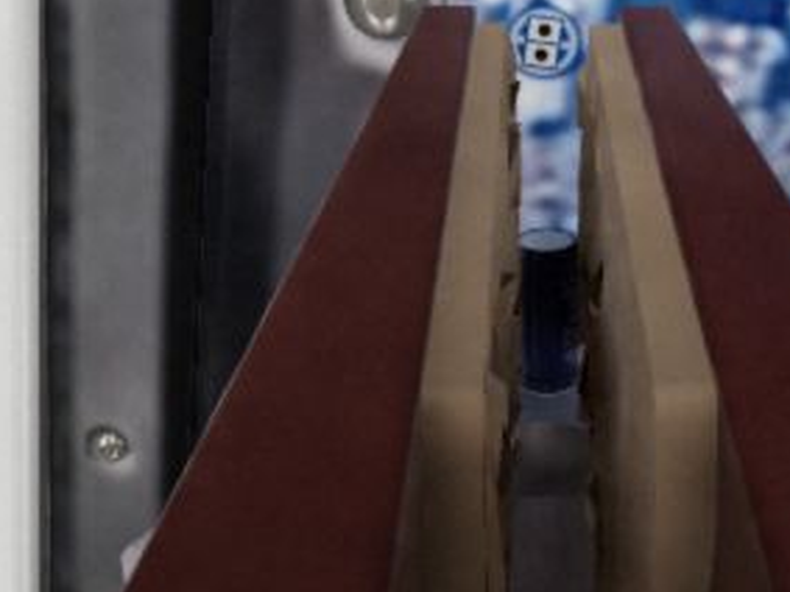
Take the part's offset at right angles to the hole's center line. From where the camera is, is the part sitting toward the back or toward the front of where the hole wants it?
back
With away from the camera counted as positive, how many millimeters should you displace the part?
-4.3 mm
